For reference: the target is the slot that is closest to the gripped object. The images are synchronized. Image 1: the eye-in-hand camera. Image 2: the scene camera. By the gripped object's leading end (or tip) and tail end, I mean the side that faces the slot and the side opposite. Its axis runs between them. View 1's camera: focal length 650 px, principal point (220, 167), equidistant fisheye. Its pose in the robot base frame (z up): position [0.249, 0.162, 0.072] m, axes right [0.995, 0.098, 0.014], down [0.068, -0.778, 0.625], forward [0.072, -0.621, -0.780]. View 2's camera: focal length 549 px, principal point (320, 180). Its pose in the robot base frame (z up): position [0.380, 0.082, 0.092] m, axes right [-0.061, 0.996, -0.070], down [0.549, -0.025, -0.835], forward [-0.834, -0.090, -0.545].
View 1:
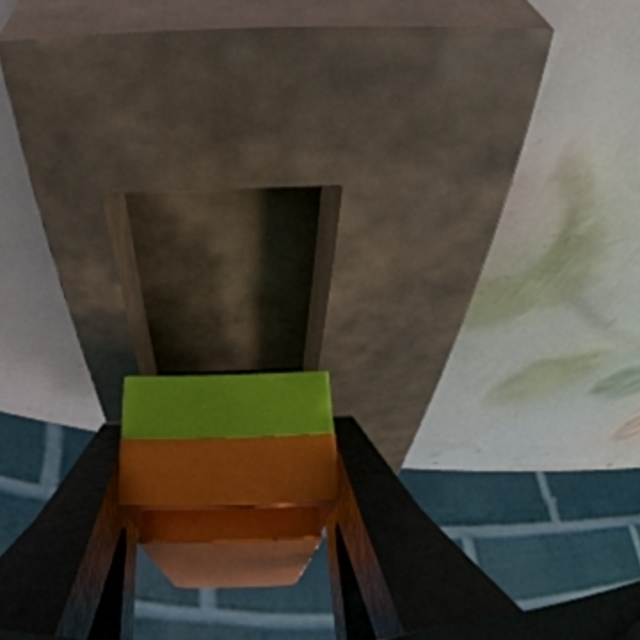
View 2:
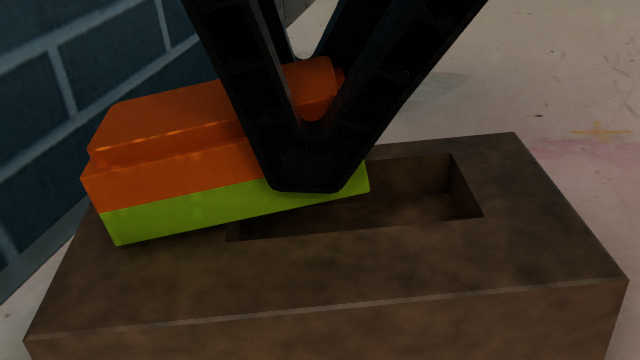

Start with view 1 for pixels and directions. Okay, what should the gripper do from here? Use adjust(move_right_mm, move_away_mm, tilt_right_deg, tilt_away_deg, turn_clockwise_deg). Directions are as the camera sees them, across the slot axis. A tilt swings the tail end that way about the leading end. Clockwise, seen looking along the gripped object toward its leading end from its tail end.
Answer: adjust(0.1, -27.1, 0, -8, 0)

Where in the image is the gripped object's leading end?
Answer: (230, 443)

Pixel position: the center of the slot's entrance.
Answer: (227, 336)

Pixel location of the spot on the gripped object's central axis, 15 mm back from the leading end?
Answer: (232, 518)

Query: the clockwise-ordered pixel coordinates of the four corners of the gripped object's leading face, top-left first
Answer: (123, 376), (328, 370), (298, 482), (167, 486)

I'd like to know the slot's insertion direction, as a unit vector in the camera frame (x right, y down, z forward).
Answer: [-0.01, -0.63, 0.78]

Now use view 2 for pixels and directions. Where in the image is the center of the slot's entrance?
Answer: (348, 193)

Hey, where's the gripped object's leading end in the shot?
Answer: (244, 184)

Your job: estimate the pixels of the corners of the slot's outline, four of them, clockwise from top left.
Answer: (233, 173), (450, 152), (485, 217), (224, 242)

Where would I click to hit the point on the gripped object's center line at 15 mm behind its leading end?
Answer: (227, 135)

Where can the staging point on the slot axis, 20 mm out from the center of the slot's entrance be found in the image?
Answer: (345, 127)

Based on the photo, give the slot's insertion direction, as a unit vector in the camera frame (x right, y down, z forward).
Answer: [0.07, 0.84, 0.55]

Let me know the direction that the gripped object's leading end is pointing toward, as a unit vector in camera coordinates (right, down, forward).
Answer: [0.21, 0.82, 0.54]

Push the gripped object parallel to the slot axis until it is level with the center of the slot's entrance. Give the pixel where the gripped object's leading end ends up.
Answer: (247, 202)

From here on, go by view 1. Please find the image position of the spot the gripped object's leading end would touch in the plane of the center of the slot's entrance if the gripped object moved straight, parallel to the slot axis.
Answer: (229, 417)
